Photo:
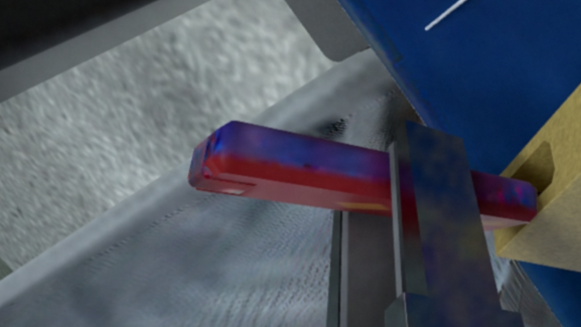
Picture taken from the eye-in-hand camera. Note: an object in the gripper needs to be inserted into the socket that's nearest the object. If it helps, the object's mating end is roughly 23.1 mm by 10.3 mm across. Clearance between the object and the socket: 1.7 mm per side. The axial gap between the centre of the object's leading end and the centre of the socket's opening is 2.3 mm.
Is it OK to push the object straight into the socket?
Not yet. Tilt the object's tail end 11° further from the camera, pivoting on its leading end. Turn it 20° anticlockwise, as seen from its tail end. Shift the object 7.4 mm toward the top of the picture. Then guide it straight in.
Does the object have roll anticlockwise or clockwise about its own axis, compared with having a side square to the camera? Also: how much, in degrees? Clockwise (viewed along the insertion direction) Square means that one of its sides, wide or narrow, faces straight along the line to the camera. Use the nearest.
anticlockwise, 14°
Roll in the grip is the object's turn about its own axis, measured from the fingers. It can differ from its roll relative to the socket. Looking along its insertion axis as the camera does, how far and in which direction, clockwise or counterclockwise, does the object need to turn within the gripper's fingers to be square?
It needs to turn 25° counterclockwise in the fingers.
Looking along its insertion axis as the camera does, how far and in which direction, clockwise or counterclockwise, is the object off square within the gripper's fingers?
It's 25° clockwise off square in the fingers.
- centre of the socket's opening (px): [526, 183]
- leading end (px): [513, 208]
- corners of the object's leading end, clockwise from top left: [488, 198], [540, 184], [541, 220], [488, 231]
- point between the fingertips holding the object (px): [396, 179]
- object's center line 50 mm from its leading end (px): [342, 178]
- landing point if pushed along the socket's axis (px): [520, 210]
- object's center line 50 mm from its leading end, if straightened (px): [332, 168]
